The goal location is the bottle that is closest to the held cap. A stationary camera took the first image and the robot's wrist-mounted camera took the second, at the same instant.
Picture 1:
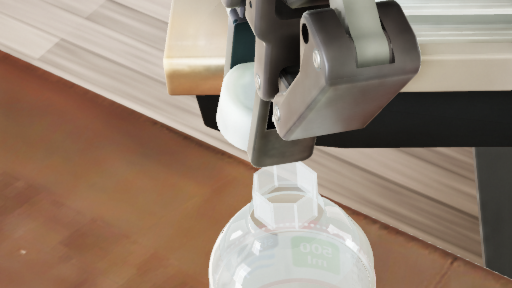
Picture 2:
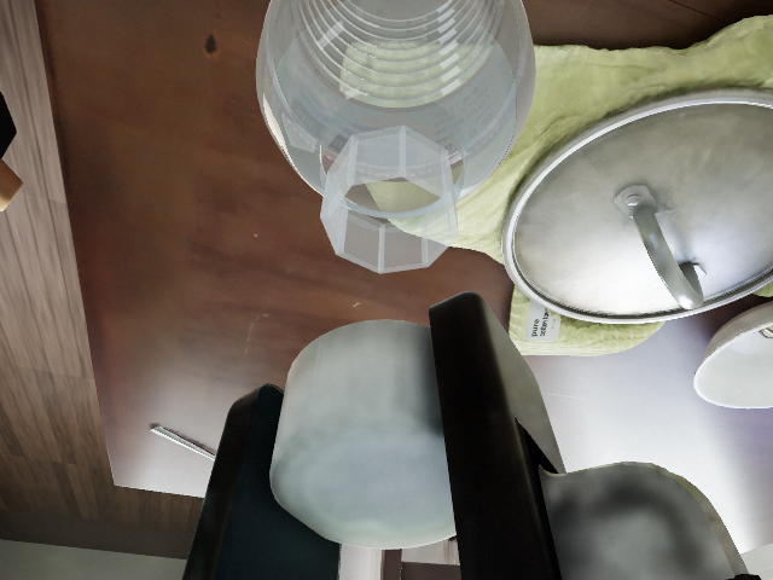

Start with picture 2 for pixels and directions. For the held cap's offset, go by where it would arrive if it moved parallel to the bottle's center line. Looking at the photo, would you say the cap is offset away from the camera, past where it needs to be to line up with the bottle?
Yes
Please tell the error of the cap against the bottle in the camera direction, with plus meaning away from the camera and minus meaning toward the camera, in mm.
+7.7 mm
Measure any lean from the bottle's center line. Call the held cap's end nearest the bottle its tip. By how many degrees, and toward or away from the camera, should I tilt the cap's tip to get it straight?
12 degrees, toward the camera.
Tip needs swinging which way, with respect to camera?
Toward the camera.
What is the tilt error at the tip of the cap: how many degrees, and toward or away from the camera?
12° away from the camera
